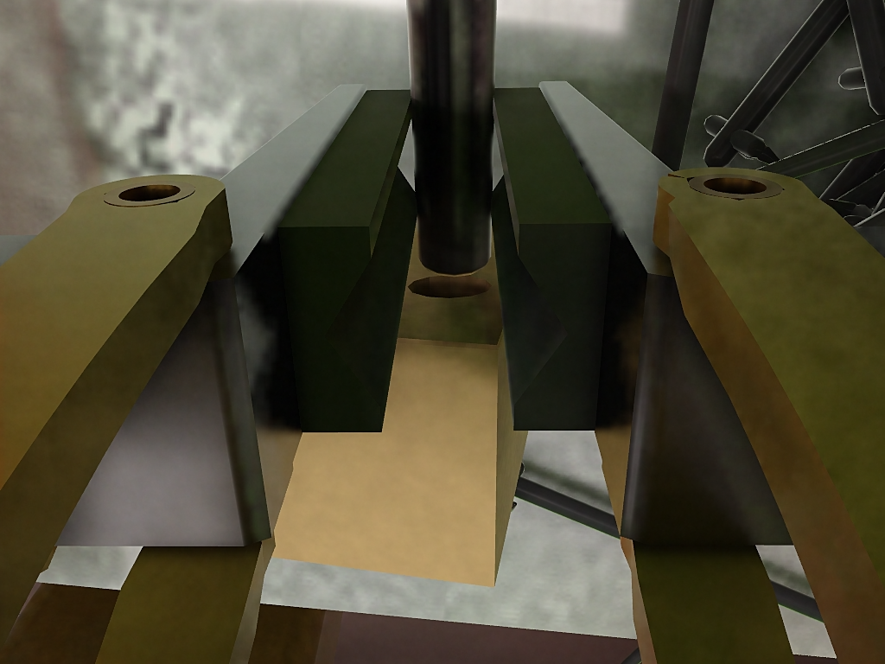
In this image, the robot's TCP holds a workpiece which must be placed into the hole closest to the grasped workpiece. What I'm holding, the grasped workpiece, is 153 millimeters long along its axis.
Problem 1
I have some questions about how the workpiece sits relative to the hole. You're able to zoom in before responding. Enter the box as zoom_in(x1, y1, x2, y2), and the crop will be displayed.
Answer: zoom_in(250, 0, 650, 400)
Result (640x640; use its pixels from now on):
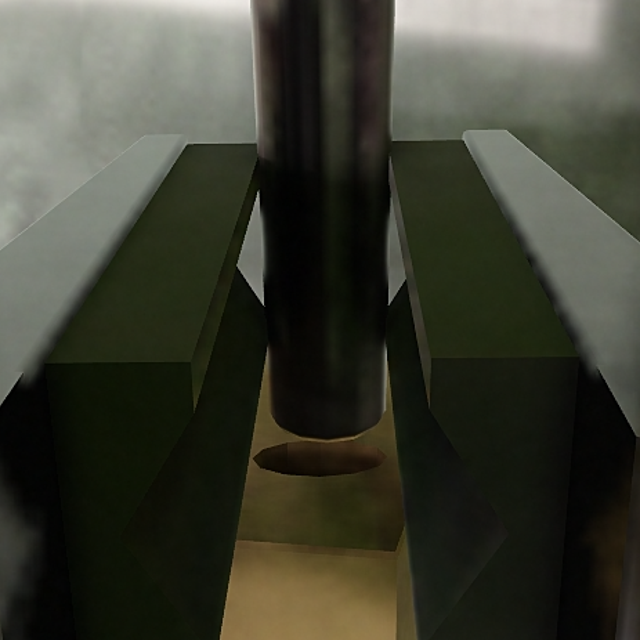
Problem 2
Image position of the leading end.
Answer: [327, 421]
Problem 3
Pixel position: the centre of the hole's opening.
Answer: [319, 457]
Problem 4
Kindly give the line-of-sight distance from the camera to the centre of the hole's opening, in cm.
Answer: 13.7 cm
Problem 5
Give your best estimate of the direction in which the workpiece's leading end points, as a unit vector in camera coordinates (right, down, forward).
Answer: [0.02, 0.78, 0.62]
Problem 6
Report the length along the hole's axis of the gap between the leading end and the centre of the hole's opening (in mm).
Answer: 4
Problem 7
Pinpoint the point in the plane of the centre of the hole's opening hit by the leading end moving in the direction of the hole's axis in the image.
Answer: [327, 452]
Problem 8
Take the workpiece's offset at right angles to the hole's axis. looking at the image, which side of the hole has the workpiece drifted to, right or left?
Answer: right
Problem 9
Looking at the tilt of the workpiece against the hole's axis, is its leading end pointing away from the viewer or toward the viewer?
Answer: away
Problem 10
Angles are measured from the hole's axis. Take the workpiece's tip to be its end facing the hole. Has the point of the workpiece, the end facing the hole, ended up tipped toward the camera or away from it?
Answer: Away from it
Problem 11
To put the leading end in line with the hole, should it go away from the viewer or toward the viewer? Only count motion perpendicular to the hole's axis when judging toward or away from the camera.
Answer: toward
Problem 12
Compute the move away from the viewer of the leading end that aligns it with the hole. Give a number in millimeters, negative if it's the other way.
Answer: -2
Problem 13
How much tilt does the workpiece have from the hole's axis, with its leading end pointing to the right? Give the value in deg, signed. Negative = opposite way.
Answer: 0.1
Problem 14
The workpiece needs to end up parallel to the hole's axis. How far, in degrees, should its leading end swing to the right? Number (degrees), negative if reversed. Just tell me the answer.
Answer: -0.1
